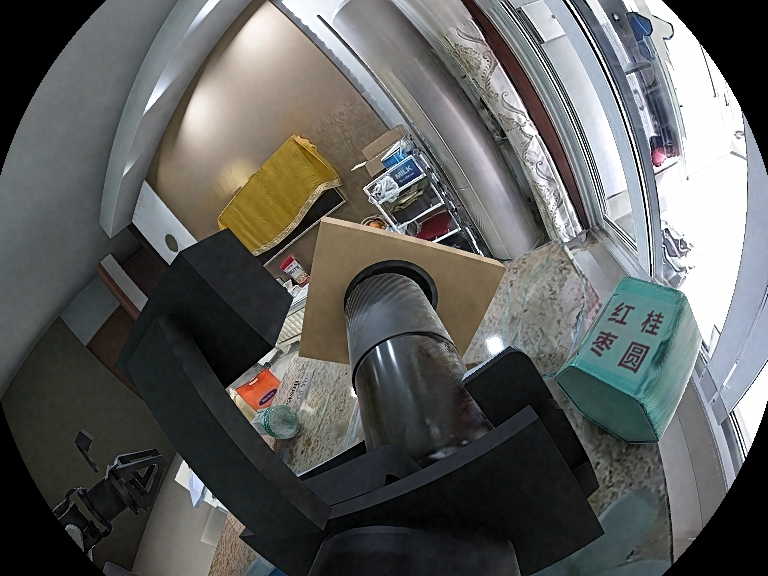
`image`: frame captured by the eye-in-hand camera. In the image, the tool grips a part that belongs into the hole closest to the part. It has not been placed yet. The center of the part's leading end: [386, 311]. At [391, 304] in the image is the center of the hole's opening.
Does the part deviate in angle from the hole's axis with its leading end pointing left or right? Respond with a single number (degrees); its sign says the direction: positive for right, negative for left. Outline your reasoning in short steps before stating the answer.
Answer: Leading end at [386, 311]
50 mm back along its center line: [396, 341]
If it were straight, that would be at [394, 344]
The difference has a component of 3.1 px right
At about 1.24 px/mm, that's 3.1 / 1.24 = 2.5 mm
Its back end leans asin(2.5 / 50) = 3° that way, so its leading end points left
Answer: -3
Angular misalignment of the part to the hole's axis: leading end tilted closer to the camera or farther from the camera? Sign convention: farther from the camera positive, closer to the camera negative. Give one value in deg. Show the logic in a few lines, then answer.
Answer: If it were straight, the part would be seen about 33° from end-on
It's seen about 31° from end-on
Its back end leans 33 - 31 = 2° closer to the camera, so its leading end points farther from the camera
Answer: 2
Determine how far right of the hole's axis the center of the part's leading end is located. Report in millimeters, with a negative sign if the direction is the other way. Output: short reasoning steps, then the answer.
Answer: Leading end at [386, 311], hole at [391, 304]
Gap along the axis ≈ 10.8 mm
Pushed straight in, it lands at [385, 305]
Its miss has a component of 6.6 px left
Scale that way ≈ 1.0 px/mm
Offset = 6.6 / 1.0 = 6.6 mm
Answer: -6.6
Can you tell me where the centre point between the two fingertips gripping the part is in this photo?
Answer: [422, 416]
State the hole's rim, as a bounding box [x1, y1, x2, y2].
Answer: [349, 265, 432, 337]
